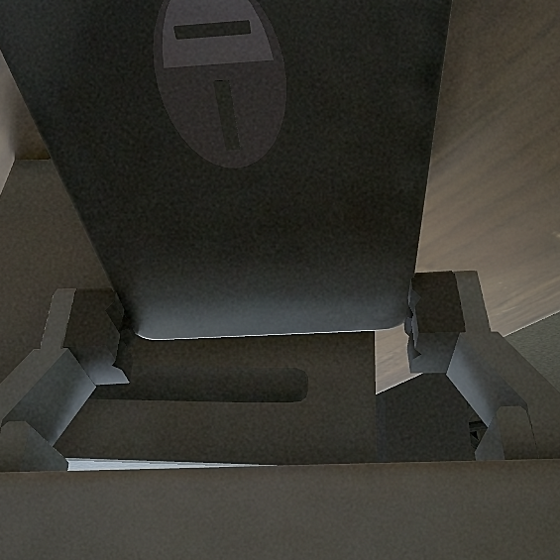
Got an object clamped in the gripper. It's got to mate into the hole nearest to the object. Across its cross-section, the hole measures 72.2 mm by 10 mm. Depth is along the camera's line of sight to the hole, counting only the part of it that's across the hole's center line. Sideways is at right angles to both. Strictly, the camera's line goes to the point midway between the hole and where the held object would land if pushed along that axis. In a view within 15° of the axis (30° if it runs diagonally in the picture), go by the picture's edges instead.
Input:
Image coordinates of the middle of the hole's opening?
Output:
(170, 383)

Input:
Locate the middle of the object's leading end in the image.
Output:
(270, 331)

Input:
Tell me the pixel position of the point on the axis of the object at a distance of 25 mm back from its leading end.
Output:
(258, 263)

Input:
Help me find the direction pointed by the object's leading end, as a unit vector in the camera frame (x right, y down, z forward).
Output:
[0.09, 0.60, 0.80]

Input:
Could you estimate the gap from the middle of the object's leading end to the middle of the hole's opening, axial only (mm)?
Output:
12

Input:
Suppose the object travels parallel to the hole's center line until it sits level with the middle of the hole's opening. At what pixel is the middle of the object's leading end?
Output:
(275, 353)

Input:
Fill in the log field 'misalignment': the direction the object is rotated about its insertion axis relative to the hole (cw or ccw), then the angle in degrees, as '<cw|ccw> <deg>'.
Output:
ccw 4

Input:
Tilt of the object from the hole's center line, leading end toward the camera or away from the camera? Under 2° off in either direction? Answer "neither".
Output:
toward

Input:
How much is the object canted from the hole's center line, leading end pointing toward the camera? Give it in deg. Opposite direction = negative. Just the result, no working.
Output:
5

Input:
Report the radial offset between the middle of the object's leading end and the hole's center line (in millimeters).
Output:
28
